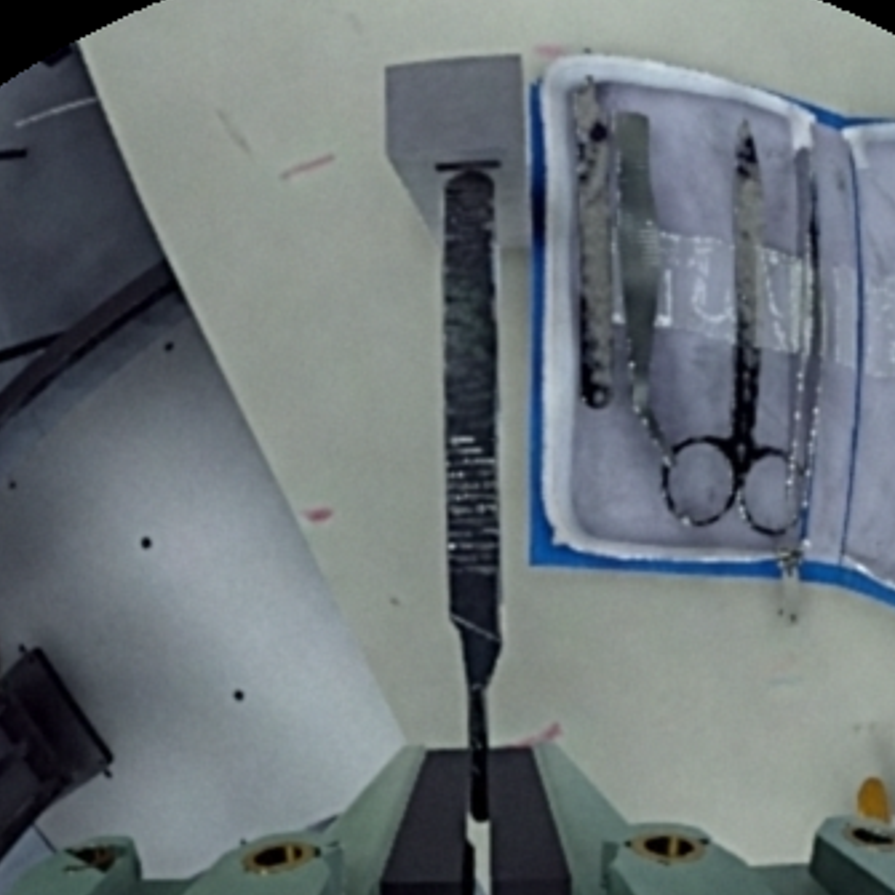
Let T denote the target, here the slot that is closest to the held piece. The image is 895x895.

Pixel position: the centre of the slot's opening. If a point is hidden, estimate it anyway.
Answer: (467, 165)
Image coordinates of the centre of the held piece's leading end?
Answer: (468, 173)
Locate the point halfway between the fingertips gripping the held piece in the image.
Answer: (481, 811)
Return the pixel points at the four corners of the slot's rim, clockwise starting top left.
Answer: (432, 164), (500, 159), (501, 168), (436, 172)
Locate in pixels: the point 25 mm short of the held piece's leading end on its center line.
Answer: (470, 263)
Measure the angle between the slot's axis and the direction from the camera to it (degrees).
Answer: 63
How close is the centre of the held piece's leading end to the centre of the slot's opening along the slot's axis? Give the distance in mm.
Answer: 1 mm
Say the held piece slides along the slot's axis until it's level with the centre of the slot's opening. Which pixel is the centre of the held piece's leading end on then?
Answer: (468, 170)
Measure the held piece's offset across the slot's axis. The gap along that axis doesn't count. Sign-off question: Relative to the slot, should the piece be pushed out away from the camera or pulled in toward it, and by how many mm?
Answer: In toward the camera, 2 mm
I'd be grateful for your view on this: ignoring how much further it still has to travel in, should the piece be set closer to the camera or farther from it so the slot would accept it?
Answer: closer
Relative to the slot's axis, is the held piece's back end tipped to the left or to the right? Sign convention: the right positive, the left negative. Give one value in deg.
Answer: -1
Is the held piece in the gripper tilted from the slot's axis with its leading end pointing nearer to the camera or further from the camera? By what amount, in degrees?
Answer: 18° further
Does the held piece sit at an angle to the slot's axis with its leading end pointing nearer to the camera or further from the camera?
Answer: further
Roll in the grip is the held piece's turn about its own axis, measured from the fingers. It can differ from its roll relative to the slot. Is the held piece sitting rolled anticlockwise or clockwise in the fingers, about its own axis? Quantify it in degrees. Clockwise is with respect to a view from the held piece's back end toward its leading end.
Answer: 7° anticlockwise
